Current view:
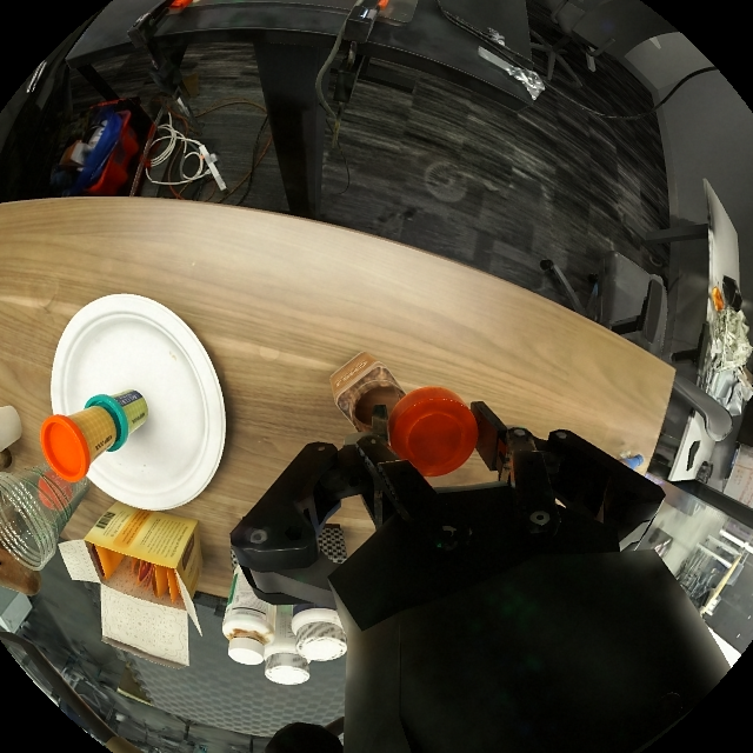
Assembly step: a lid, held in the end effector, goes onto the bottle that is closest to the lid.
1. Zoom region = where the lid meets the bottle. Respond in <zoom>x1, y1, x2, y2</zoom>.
<zoom>320, 340, 510, 530</zoom>
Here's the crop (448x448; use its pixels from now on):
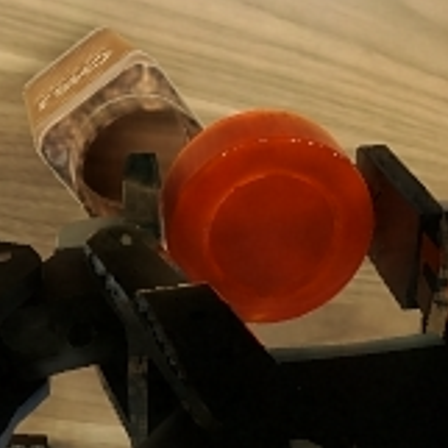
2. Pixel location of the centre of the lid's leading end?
(259, 204)
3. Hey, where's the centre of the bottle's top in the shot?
(147, 174)
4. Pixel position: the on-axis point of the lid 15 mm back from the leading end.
(272, 234)
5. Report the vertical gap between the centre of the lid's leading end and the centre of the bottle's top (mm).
33 mm
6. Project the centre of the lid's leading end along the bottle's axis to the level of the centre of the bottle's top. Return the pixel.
(217, 164)
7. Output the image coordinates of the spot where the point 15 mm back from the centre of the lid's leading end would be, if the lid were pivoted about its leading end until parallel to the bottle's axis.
(284, 227)
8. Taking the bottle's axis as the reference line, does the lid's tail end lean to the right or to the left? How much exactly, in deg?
left, 10°
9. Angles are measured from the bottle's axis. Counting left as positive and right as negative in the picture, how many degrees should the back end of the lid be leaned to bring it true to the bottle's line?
-10°
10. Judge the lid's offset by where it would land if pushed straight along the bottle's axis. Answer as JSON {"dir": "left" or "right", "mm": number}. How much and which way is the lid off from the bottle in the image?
{"dir": "right", "mm": 19}
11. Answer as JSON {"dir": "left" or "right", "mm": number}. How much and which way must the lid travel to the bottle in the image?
{"dir": "left", "mm": 19}
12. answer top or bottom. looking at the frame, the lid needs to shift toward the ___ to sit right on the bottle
bottom
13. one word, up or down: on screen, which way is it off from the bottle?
up
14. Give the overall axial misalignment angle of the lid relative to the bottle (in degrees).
11°
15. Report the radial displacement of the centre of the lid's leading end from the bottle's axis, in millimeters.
19 mm
